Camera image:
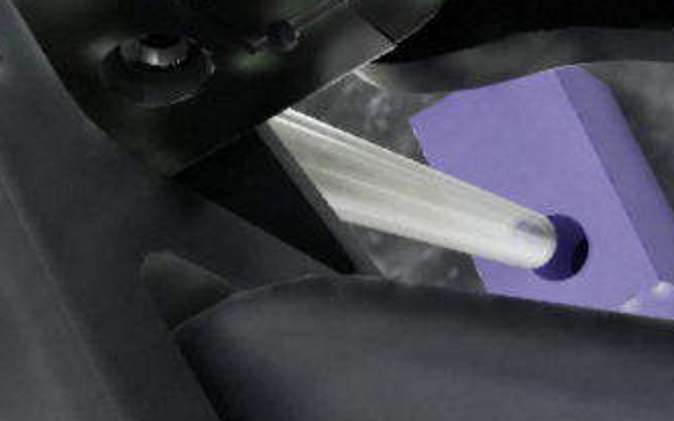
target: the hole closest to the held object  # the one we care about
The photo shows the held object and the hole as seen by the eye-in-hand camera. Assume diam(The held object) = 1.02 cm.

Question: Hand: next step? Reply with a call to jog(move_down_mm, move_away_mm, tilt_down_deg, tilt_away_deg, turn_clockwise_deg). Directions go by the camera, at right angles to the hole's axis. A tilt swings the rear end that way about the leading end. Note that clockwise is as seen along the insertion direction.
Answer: jog(-0.3, -4.9, 0, 6, 0)

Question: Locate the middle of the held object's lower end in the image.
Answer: [529, 240]

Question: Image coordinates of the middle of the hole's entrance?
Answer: [556, 247]

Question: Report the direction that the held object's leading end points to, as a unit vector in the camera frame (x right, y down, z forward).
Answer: [0.24, 0.21, 0.95]

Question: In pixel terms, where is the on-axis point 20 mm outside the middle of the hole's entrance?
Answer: [518, 234]

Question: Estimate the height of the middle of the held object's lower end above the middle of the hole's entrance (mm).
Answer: 1.4

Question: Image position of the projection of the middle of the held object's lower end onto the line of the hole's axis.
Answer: [554, 246]

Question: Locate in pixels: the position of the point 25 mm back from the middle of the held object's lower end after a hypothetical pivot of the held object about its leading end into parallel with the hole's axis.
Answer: [478, 222]

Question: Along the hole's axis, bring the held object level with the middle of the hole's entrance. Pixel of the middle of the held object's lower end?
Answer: [532, 241]
